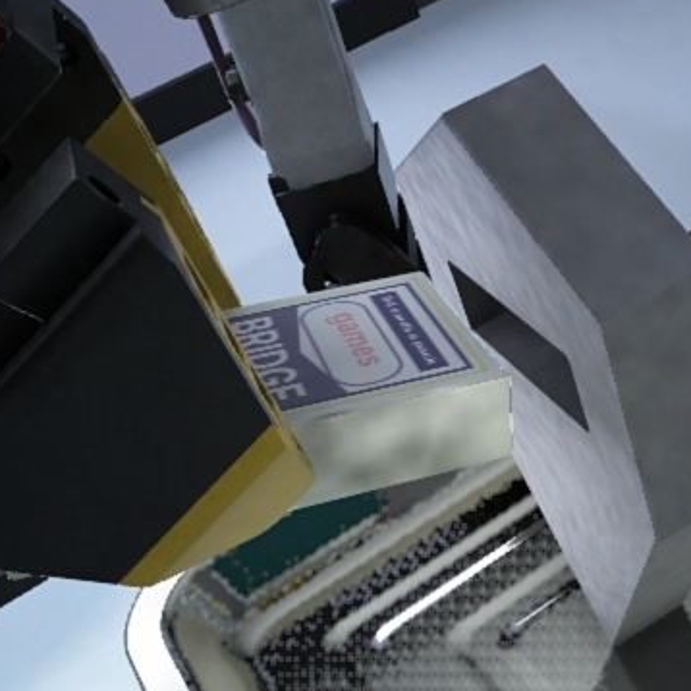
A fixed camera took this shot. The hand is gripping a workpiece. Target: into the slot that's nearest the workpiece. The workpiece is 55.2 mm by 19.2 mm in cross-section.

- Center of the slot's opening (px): [513, 340]
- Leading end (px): [466, 355]
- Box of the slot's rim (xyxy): [446, 258, 590, 435]
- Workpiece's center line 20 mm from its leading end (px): [378, 375]
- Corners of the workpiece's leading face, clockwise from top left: [424, 268], [511, 374], [515, 456], [430, 340]
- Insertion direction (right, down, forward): [0.86, -0.47, 0.21]
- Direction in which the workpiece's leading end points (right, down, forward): [0.94, -0.22, 0.26]
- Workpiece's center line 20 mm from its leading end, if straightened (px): [386, 399]
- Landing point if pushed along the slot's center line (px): [510, 331]
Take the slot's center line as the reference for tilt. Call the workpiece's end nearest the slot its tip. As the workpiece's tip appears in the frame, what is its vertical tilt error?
Tip tilted down
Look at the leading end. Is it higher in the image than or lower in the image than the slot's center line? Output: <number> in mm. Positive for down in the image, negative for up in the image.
-2.1
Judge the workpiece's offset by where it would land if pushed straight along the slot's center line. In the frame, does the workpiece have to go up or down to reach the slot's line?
It has to go down in the frame.
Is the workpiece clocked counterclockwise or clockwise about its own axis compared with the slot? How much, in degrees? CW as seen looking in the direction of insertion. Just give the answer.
1 degree counterclockwise
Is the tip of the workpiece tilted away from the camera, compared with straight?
Yes
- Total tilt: 16 degrees
